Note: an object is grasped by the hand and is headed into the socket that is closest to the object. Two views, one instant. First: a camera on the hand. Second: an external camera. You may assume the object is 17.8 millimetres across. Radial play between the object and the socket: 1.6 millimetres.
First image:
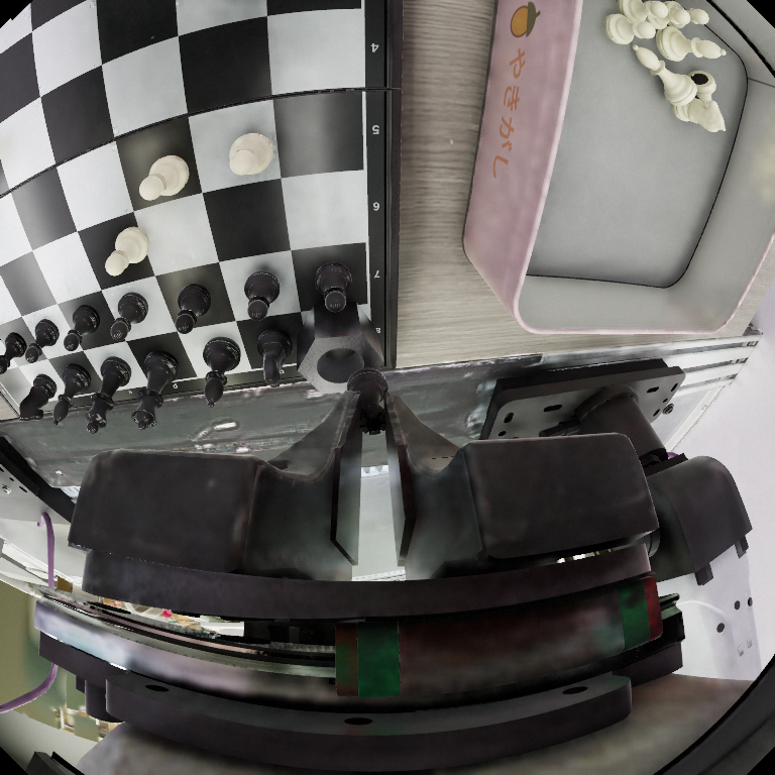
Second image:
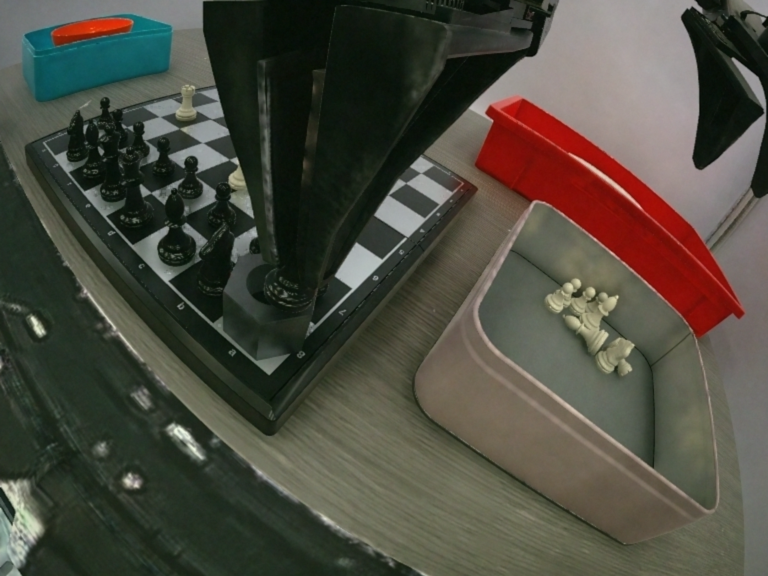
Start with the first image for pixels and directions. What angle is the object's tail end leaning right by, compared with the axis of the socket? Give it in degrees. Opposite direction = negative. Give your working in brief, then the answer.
Leading end at (366, 383)
20 mm back along its center line: (371, 412)
If it were straight, that would be at (373, 418)
The difference has a component of 0.4 px left
At about 2.5 px/mm, that's 0.4 / 2.5 = 0.2 mm
Its tail end leans asin(0.2 / 20) = 1° that way, so its leading end points right
Answer: -1
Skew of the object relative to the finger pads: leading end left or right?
Left
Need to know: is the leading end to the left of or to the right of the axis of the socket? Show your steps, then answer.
Leading end at (366, 383), socket at (340, 366)
Gap along the axis ≈ 6.9 mm
Pushed straight in, it lands at (364, 372)
Its miss has a component of 23.0 px right
Scale that way ≈ 2.24 px/mm
Offset = 23.0 / 2.24 = 10.3 mm
Answer: Right
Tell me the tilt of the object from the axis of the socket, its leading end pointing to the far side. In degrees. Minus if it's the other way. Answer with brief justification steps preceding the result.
Leading end at (366, 383)
20 mm back along its center line: (371, 412)
If it were straight, that would be at (373, 418)
The difference has a component of 5.8 px to the near side
At about 1.57 px/mm, that's 5.8 / 1.57 = 3.7 mm
Its tail end leans asin(3.7 / 20) = 11° that way, so its leading end points to the far side
Answer: 11
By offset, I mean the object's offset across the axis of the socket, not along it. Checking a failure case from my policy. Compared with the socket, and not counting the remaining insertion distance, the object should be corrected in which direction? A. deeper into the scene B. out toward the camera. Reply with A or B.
B
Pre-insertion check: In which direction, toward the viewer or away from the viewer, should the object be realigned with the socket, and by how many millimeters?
Toward the viewer, 6.1 mm
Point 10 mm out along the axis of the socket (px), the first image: (342, 382)
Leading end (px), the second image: (287, 295)
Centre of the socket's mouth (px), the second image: (273, 283)
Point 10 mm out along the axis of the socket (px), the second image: (276, 264)
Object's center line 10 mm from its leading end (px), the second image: (295, 273)
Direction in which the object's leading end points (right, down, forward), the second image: [-0.40, 0.75, 0.53]
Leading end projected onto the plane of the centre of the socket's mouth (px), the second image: (284, 307)
